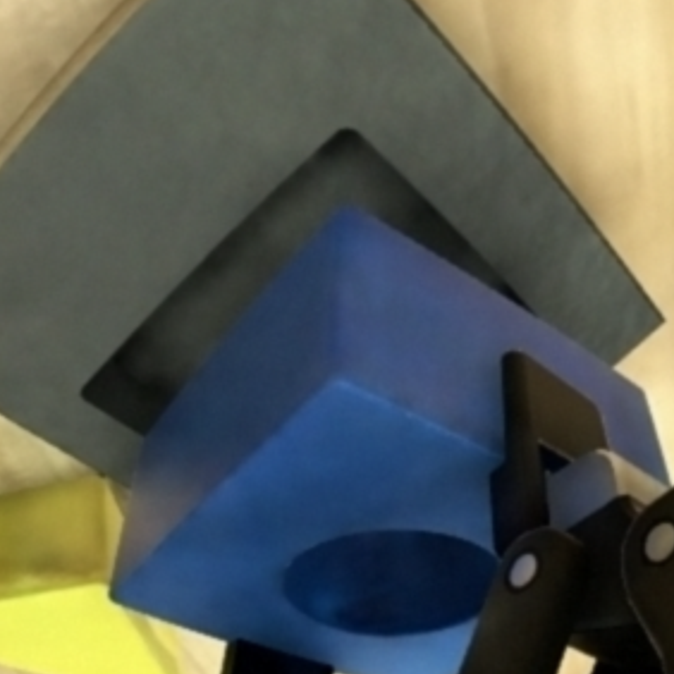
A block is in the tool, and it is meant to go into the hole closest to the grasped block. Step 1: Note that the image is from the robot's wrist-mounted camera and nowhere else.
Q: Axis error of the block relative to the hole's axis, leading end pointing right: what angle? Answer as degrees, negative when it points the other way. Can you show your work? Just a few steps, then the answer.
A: Leading end at (389, 421)
30 mm back along its center line: (392, 551)
If it were straight, that would be at (437, 531)
The difference has a component of 49.1 px left
At about 5.78 px/mm, that's 49.1 / 5.78 = 8.5 mm
Its back end leans asin(8.5 / 30) = 16° that way, so its leading end points right
Answer: 16
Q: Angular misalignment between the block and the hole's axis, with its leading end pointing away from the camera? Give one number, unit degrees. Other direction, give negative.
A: -4
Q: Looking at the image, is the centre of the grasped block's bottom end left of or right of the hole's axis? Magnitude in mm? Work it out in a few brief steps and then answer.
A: Leading end at (389, 421), hole at (334, 369)
Gap along the axis ≈ 19.9 mm
Pushed straight in, it lands at (364, 363)
Its miss has a component of 29.9 px right
Scale that way ≈ 4.6 px/mm
Offset = 29.9 / 4.6 = 6.5 mm
Answer: right, 6.5 mm
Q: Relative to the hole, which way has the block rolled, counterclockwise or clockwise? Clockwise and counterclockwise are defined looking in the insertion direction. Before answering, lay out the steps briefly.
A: Across its leading end, its midline runs from (222, 338) to (524, 485)
Matched to the hole, that would run from (250, 311) to (494, 502)
So it's rolled about 13° counterclockwise
Answer: counterclockwise
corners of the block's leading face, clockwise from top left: (344, 194), (654, 392), (417, 557), (137, 442)
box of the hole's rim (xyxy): [73, 118, 565, 541]
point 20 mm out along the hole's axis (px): (357, 429)
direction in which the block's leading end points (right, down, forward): [-0.03, -0.67, 0.74]
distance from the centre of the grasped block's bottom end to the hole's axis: 6.7 mm
